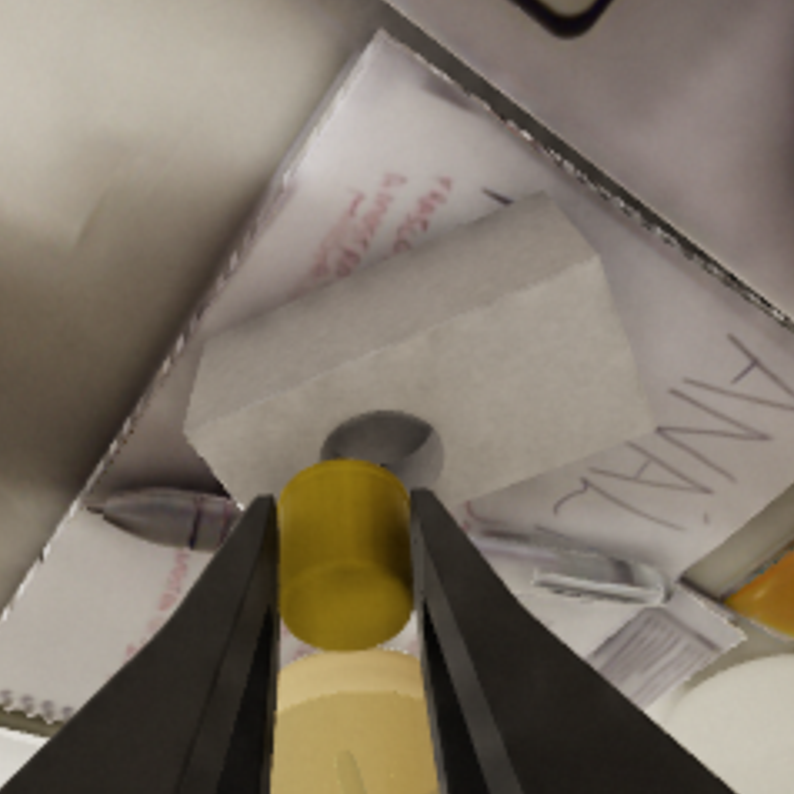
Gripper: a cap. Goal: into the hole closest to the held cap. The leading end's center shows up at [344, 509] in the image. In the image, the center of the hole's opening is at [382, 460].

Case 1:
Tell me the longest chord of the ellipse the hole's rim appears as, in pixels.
127

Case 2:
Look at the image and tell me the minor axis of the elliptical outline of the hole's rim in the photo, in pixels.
96

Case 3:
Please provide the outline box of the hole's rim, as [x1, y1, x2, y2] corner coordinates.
[318, 410, 444, 506]

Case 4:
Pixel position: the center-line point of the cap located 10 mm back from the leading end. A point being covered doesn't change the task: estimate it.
[345, 559]

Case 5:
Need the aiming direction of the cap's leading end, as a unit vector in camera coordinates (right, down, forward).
[-0.03, -0.46, 0.89]

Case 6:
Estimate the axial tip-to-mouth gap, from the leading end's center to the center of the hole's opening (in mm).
13.3

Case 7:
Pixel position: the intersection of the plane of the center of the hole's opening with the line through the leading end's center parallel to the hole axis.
[341, 453]

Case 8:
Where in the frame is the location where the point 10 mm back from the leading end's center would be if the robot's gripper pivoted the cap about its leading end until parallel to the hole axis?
[346, 559]

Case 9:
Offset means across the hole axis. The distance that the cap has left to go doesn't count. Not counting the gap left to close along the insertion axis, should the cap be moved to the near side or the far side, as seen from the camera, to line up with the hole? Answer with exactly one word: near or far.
far

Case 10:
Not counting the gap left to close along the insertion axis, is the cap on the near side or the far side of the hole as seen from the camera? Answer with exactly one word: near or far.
near

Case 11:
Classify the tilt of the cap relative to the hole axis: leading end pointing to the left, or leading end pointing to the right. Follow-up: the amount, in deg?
0.8 degrees right
